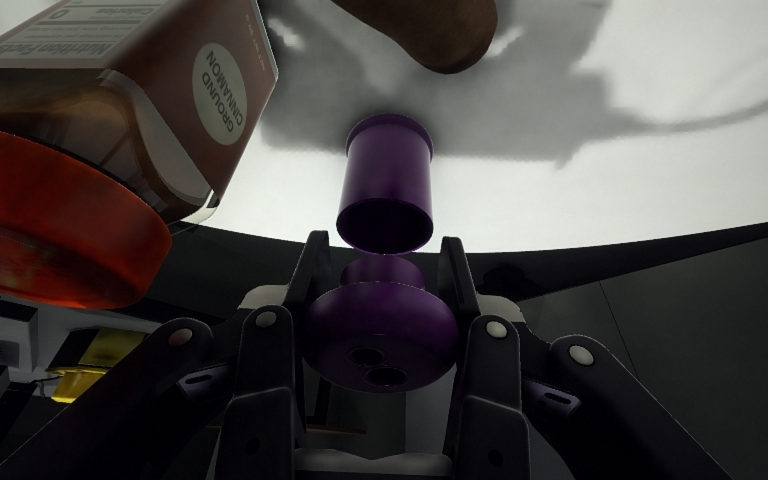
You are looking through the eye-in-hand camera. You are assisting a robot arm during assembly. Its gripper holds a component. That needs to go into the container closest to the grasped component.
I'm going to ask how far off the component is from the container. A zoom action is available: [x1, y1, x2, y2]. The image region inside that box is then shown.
[220, 40, 600, 420]
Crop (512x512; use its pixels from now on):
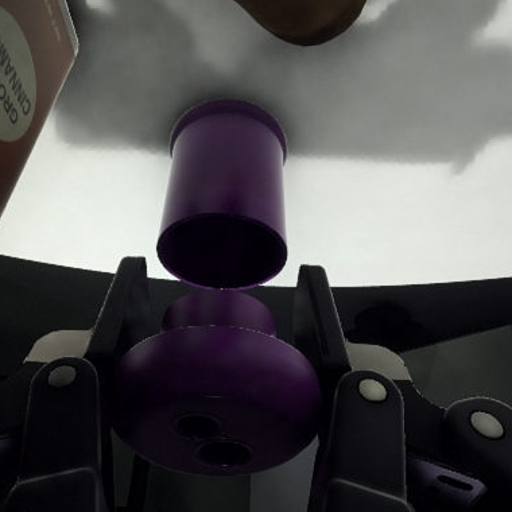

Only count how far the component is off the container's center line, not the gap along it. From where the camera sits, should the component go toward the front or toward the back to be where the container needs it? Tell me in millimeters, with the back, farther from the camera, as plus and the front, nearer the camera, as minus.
+12.4 mm

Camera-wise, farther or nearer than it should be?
Nearer

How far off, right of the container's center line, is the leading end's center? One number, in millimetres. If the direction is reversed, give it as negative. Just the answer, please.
0.3

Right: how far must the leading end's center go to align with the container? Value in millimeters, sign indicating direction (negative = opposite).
-0.3

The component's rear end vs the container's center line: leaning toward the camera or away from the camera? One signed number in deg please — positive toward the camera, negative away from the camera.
13

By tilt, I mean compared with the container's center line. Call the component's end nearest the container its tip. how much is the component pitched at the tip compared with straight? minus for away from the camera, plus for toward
-13°

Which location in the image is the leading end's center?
[218, 328]

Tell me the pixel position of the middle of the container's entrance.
[221, 256]

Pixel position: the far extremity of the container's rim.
[219, 288]

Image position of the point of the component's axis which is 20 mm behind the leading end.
[215, 398]

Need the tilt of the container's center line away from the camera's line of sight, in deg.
54

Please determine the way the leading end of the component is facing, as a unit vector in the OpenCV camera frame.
[0.03, -0.68, 0.74]

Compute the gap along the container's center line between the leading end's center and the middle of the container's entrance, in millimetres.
32.0

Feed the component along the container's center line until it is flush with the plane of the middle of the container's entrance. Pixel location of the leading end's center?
[224, 232]
